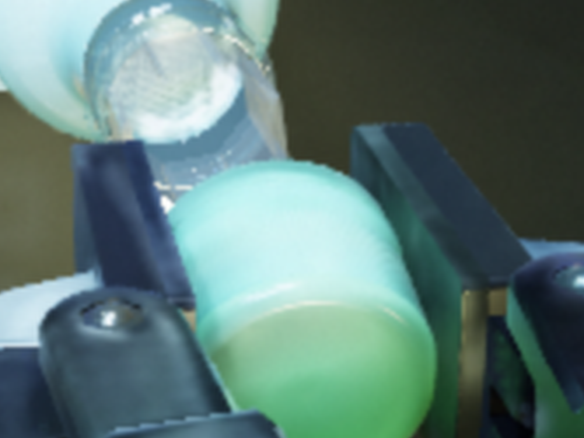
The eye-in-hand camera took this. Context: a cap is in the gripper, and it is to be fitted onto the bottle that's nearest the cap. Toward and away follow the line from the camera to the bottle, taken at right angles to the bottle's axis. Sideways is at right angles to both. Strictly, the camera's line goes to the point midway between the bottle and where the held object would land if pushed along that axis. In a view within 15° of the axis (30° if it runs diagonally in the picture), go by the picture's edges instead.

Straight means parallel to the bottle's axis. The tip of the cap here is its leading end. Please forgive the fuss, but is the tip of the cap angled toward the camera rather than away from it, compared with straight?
Yes
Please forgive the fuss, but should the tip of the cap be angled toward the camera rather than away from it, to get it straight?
No
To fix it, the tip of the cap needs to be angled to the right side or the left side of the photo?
It needs to be angled to the left side.
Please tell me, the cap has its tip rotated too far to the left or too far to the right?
Too far to the right.
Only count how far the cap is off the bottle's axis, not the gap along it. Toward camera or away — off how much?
1.7 mm away from the camera.
